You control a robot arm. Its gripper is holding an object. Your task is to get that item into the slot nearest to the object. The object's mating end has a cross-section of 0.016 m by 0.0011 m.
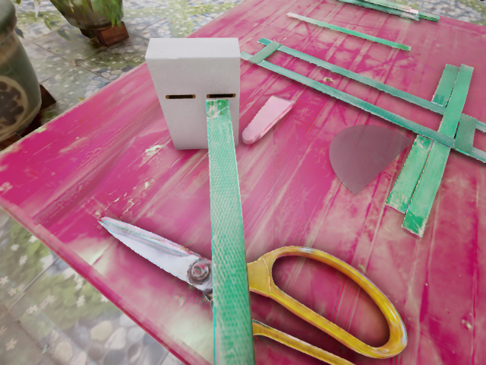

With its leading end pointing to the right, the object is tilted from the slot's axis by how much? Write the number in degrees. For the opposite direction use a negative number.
-1
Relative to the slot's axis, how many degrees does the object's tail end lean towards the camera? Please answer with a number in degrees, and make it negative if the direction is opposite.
-3
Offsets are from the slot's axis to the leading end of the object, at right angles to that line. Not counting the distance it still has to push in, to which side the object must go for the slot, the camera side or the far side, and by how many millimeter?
To the far side, 6 mm.
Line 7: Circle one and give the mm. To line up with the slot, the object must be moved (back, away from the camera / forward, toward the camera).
Back, away from the camera, 6 mm
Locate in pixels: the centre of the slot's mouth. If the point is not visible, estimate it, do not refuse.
(221, 95)
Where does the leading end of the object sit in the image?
(217, 99)
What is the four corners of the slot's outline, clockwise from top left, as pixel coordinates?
(209, 94), (233, 93), (233, 97), (209, 97)
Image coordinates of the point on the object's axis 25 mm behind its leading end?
(218, 127)
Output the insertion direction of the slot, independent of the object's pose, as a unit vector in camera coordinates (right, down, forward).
[-0.09, -0.84, 0.53]
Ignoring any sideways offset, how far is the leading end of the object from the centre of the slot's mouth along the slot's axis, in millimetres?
12 mm
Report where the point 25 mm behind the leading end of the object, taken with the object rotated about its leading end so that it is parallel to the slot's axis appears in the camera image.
(218, 125)
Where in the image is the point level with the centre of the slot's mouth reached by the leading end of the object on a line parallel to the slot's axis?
(216, 88)
